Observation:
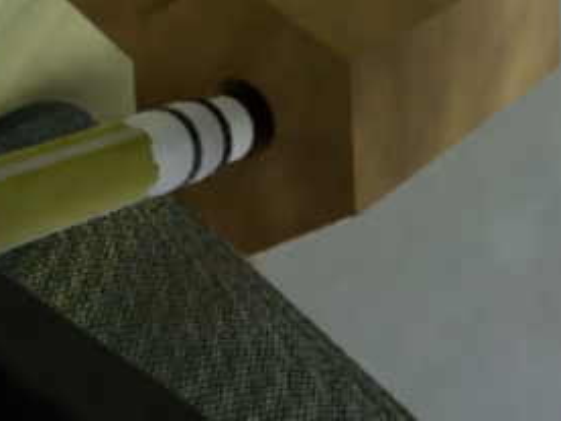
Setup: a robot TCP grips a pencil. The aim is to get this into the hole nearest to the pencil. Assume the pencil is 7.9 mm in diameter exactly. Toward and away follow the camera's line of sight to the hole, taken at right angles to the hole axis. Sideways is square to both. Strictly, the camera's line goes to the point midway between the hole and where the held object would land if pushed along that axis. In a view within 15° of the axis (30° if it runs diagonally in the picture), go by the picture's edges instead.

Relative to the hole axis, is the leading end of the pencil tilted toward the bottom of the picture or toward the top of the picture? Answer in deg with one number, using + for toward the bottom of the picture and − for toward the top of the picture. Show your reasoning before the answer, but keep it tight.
Leading end at [229, 127]
30 mm back along its center line: [36, 191]
If it were straight, that would be at [43, 234]
The difference has a component of 40.8 px toward the top of the picture
At about 11.51 px/mm, that's 40.8 / 11.51 = 3.5 mm
Its tail end leans asin(3.5 / 30) = 7° that way, so its leading end points toward the bottom of the picture
Answer: 7

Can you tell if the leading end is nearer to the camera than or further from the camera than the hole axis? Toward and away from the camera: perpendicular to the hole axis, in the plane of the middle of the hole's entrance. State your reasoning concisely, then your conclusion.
Leading end at [229, 127], hole at [238, 118]
Gap along the axis ≈ 0.7 mm
Pushed straight in, it lands at [233, 124]
Its miss has a component of 8.0 px further from the camera
Scale that way ≈ 7.55 px/mm
Offset = 8.0 / 7.55 = 1.1 mm
Answer: Further

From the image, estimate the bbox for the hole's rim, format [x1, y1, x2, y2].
[203, 77, 274, 158]

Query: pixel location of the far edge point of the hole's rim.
[210, 134]

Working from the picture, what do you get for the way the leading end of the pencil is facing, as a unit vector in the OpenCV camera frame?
[0.61, -0.05, 0.79]

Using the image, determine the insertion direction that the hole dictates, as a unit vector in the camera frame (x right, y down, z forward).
[0.59, -0.17, 0.79]

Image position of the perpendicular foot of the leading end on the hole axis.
[235, 120]
